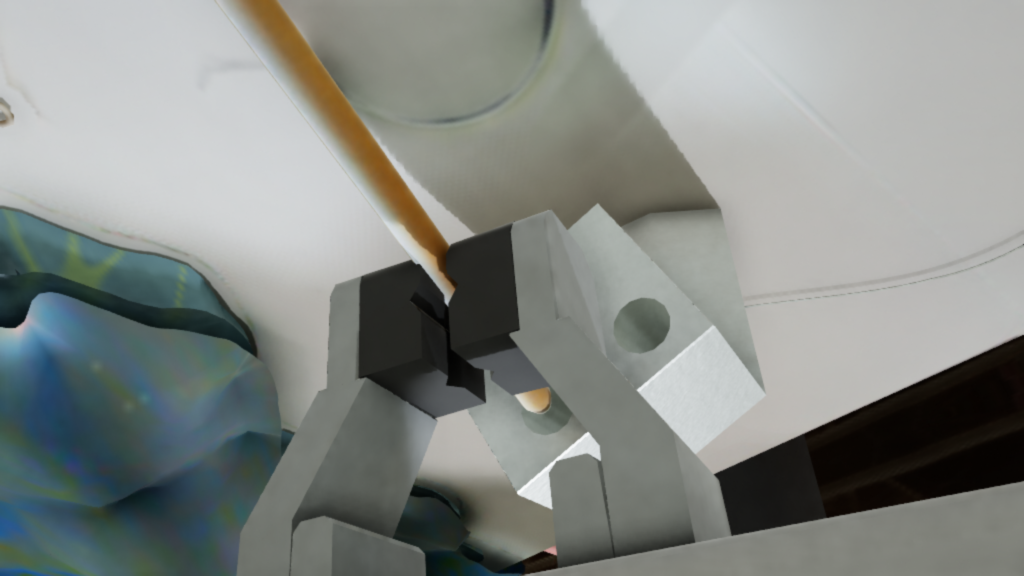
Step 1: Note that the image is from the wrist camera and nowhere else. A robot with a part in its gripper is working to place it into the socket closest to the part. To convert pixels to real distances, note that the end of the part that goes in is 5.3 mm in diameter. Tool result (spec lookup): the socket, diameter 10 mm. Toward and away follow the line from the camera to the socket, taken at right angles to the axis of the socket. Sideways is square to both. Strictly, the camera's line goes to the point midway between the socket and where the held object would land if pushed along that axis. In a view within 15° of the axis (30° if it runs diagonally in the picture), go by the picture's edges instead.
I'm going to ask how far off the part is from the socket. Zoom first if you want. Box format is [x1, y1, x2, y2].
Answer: [490, 360, 610, 480]
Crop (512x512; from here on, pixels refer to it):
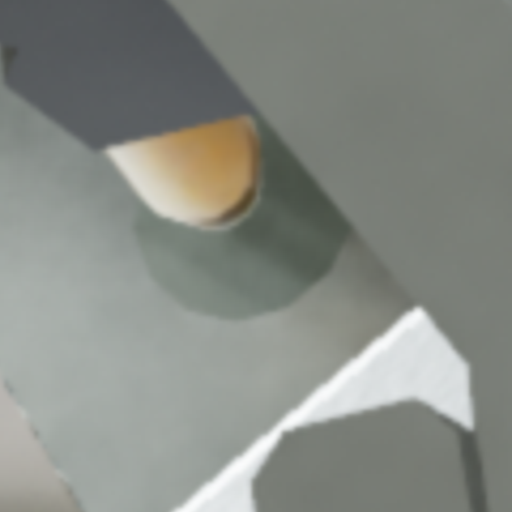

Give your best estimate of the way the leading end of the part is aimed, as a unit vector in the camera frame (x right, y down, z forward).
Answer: [0.42, 0.64, 0.64]

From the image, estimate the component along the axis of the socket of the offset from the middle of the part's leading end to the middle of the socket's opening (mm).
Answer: 1.9 mm

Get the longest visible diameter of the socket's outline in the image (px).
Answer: 251 px

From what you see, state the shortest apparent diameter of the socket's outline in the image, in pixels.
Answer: 214 px

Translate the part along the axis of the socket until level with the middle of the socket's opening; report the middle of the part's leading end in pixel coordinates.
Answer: (244, 209)

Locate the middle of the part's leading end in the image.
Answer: (223, 195)

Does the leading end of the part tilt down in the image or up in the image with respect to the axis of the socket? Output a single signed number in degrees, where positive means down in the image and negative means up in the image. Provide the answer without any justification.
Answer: +14

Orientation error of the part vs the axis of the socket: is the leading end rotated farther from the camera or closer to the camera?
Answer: closer

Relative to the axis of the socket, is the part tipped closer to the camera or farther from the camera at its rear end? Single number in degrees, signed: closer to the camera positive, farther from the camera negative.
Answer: -8

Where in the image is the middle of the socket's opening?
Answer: (245, 196)

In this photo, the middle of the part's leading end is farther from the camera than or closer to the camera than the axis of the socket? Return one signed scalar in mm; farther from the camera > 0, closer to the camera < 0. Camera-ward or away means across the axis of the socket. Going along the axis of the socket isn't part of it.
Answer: -0.3

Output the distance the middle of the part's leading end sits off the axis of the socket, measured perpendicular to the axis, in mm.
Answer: 0.5 mm
